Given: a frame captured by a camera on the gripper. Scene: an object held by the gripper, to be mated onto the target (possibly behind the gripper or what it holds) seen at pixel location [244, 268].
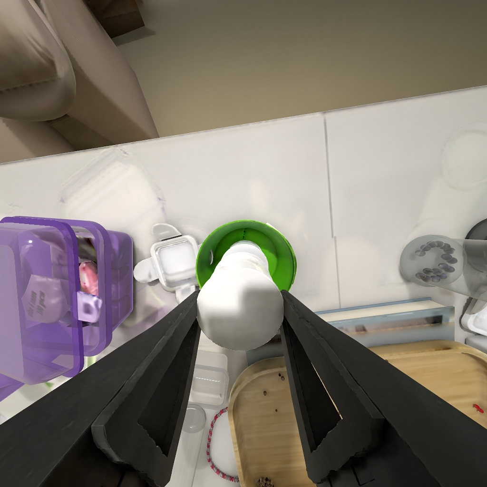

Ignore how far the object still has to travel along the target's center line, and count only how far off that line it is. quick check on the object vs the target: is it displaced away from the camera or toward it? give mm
away from the camera, 4.2 mm
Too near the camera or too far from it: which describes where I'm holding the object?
Too far from it.
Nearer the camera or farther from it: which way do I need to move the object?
Nearer the camera.
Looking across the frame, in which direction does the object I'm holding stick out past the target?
To the left.
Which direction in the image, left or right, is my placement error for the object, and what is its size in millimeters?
Left, 1.6 mm
